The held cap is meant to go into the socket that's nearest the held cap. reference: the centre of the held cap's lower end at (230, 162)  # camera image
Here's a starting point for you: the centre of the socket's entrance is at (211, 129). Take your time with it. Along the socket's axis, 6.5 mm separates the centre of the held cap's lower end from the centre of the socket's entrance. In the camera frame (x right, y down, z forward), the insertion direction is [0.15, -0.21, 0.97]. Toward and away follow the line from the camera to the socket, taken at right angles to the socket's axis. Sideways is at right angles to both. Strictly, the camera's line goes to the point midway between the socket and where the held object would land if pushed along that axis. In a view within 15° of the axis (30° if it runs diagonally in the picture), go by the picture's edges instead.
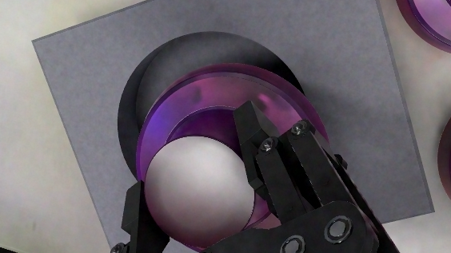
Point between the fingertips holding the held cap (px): (200, 164)
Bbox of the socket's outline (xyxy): [117, 31, 311, 220]
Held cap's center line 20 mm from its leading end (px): (218, 173)
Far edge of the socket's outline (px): (178, 212)
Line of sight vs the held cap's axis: 17°
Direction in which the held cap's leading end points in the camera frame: [0.27, -0.10, 0.96]
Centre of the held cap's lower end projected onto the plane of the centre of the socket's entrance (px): (231, 157)

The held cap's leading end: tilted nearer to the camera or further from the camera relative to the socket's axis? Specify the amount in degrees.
3° further

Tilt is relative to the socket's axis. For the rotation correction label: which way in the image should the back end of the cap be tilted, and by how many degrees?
Right, 9°

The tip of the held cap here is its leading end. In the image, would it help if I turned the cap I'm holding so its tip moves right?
No

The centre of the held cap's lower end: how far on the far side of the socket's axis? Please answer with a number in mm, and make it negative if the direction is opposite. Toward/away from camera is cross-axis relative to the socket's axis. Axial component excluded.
7.6
